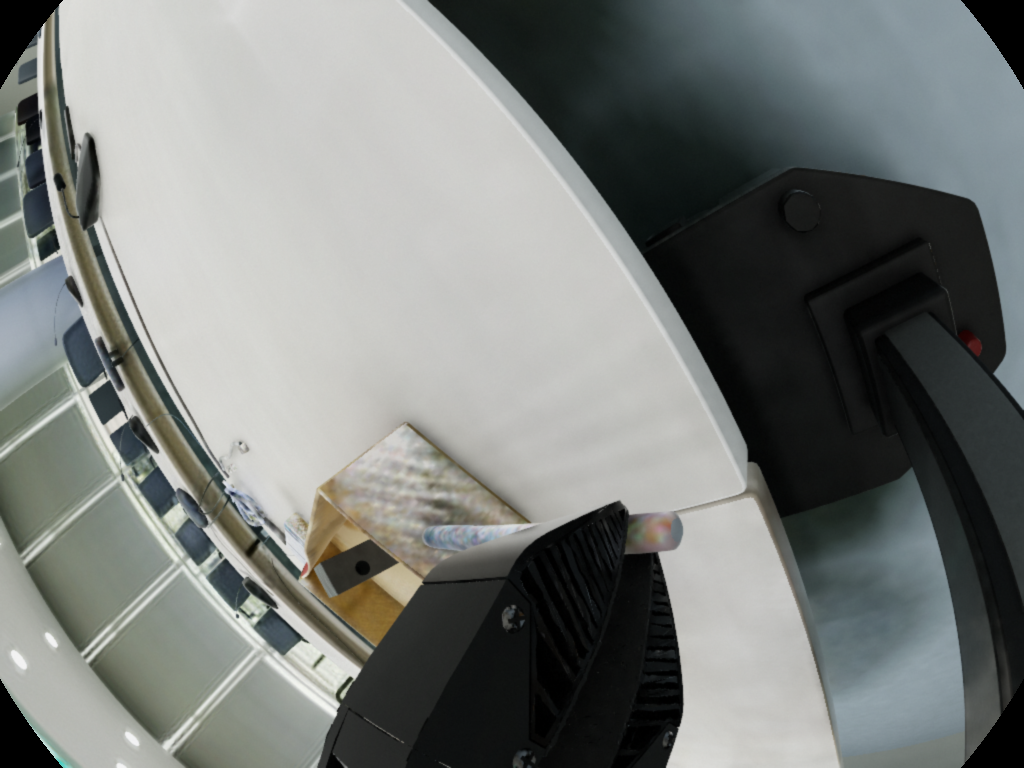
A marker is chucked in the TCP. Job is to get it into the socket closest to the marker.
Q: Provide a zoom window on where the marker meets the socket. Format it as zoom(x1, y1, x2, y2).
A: zoom(310, 460, 460, 610)
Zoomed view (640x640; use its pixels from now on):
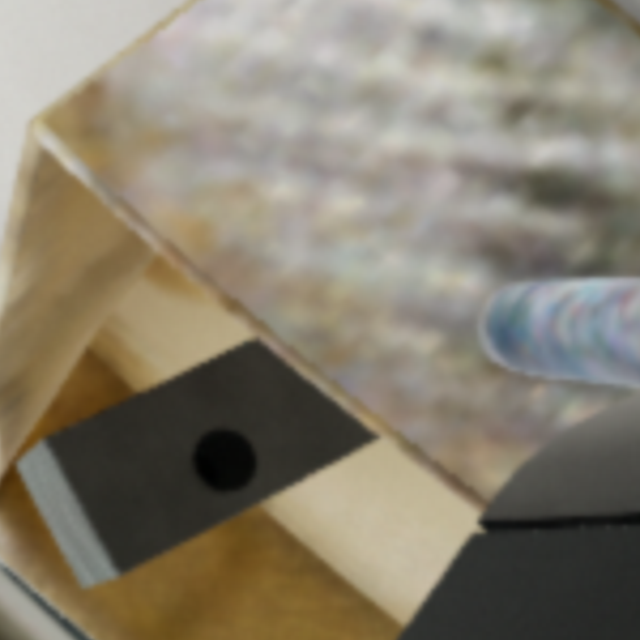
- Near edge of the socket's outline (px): (197, 474)
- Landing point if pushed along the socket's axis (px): (233, 469)
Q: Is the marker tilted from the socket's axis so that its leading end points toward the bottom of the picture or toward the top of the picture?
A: Up
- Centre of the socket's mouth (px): (225, 460)
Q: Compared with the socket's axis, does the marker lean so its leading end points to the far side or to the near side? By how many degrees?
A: 6 deg to the far side
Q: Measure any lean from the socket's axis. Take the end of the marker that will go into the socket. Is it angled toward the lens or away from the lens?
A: Away from the lens
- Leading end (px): (513, 326)
